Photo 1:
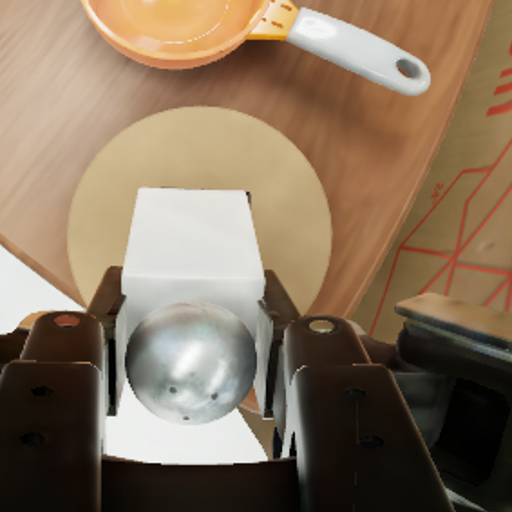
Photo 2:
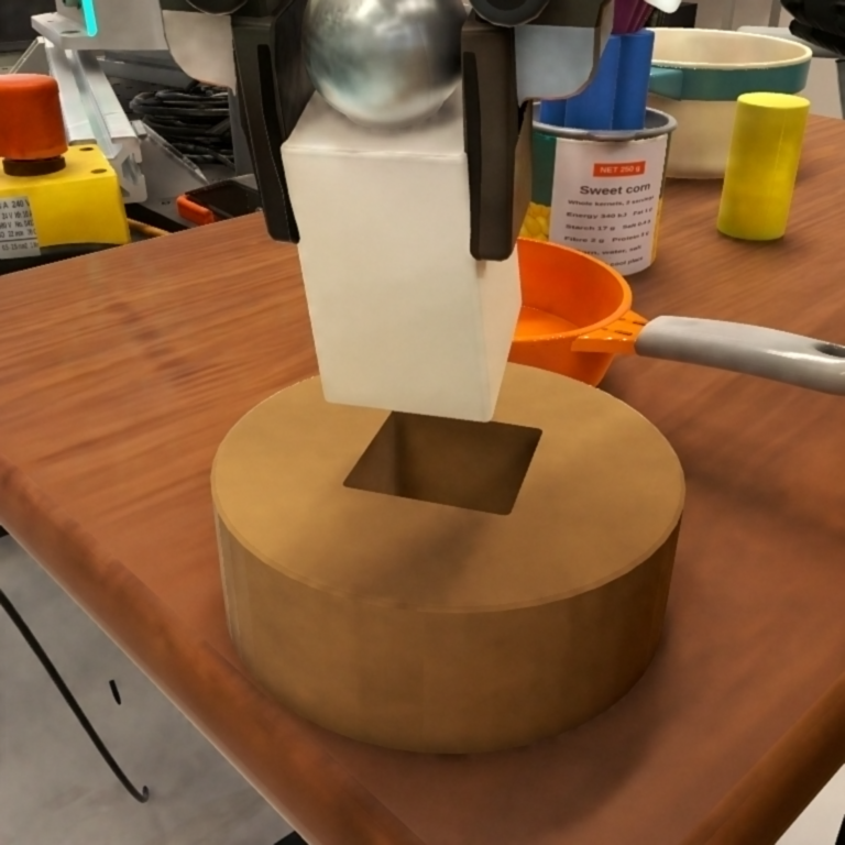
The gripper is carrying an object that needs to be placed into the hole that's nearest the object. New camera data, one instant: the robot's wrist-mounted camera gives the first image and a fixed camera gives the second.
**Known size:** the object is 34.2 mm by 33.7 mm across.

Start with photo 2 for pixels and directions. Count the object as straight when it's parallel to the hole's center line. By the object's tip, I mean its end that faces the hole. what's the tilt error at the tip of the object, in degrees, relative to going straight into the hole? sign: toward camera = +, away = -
-20°
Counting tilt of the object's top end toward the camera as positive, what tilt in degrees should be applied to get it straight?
-20°
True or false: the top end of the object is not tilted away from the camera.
True
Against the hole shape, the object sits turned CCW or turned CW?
CCW
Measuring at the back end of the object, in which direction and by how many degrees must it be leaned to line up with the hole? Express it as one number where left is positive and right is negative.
-6°
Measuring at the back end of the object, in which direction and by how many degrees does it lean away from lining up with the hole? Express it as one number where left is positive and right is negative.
+6°
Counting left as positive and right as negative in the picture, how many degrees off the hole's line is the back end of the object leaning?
6°
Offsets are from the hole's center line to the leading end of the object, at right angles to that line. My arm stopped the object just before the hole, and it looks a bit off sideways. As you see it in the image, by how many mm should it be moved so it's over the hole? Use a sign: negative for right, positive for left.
-5 mm
